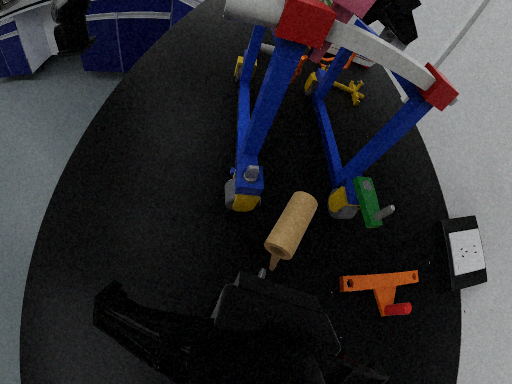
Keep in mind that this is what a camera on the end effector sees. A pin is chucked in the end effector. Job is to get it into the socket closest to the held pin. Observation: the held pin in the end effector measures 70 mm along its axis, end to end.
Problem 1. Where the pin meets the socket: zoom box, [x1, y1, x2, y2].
[220, 220, 320, 320]
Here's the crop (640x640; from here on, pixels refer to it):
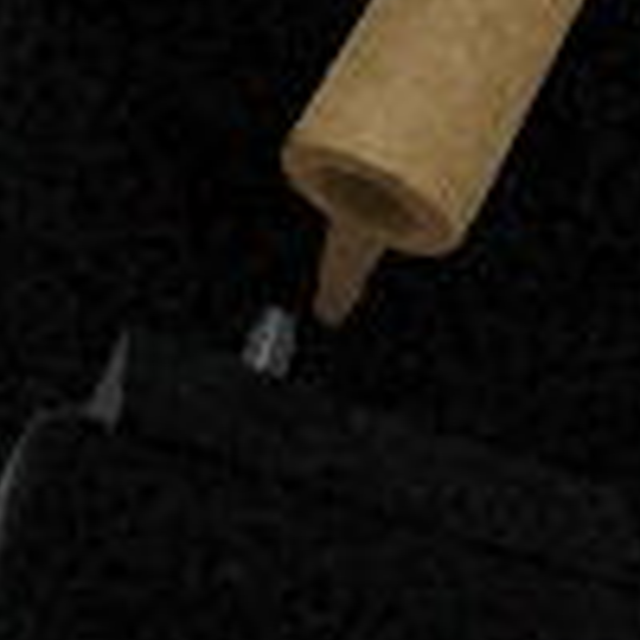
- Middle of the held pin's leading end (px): (279, 312)
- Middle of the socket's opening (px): (367, 201)
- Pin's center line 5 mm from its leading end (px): (268, 346)
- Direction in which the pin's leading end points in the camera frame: [0.30, -0.76, 0.57]
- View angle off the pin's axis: 73 degrees
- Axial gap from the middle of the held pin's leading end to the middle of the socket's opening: 18.0 mm
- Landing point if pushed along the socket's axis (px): (343, 205)
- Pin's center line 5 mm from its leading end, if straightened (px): (261, 343)
